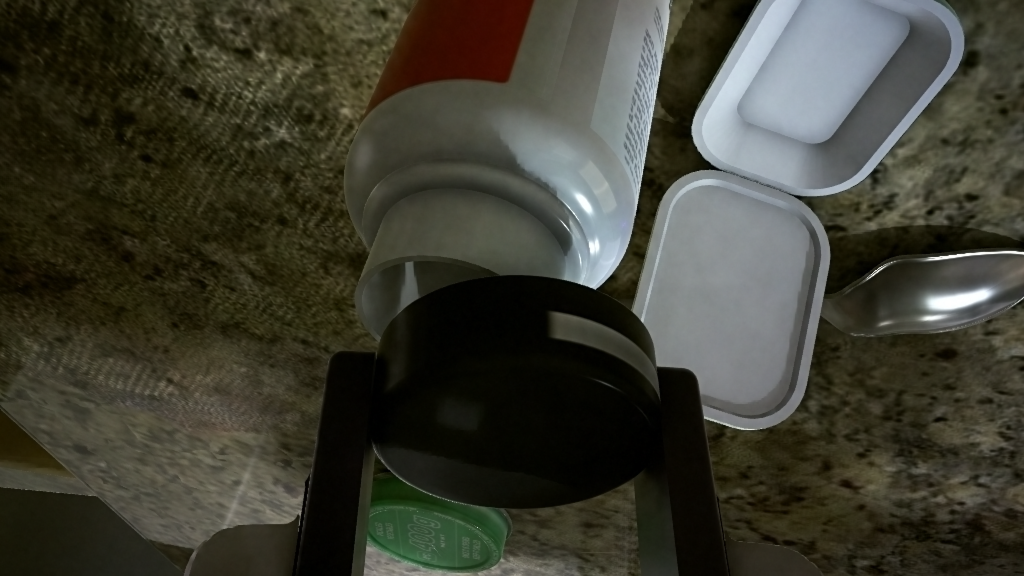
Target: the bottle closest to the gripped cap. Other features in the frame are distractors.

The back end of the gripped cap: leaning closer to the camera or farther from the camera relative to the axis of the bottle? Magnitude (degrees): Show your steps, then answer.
If it were straight, the gripped cap would be seen about 57° from end-on
It's seen about 55° from end-on
Its back end leans 57 - 55 = 2° closer to the camera, so its leading end points farther from the camera
Answer: Closer, 2 degrees
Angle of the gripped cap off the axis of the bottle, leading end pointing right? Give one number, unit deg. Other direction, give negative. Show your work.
Leading end at [516, 360]
10 mm back along its center line: [516, 420]
If it were straight, that would be at [501, 419]
The difference has a component of 13.9 px right
At about 7.21 px/mm, that's 13.9 / 7.21 = 1.9 mm
Its back end leans asin(1.9 / 10) = 11° that way, so its leading end points left
Answer: -11
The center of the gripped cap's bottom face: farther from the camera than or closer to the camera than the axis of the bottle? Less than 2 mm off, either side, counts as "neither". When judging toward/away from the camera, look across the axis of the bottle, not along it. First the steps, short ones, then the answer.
Leading end at [516, 360], bottle at [452, 322]
Gap along the axis ≈ 8.7 mm
Pushed straight on, it lands at [527, 313]
Its miss has a component of 28.4 px closer to the camera
Scale that way ≈ 3.77 px/mm
Offset = 28.4 / 3.77 = 7.5 mm
Answer: Closer
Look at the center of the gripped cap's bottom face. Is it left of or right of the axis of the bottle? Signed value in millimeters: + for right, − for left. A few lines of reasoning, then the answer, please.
Leading end at [516, 360], bottle at [452, 322]
Gap along the axis ≈ 8.7 mm
Pushed straight on, it lands at [527, 313]
Its miss has a component of 70.6 px right
Scale that way ≈ 6.52 px/mm
Offset = 70.6 / 6.52 = 10.8 mm
Answer: 10.8
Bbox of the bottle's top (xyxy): [354, 255, 549, 379]
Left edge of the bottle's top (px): [353, 295]
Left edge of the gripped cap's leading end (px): [378, 345]
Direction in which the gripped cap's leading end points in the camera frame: [0.00, -0.78, 0.63]
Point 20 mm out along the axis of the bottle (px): [418, 431]
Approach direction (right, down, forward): [0.20, -0.77, 0.61]
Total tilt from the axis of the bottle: 11 degrees
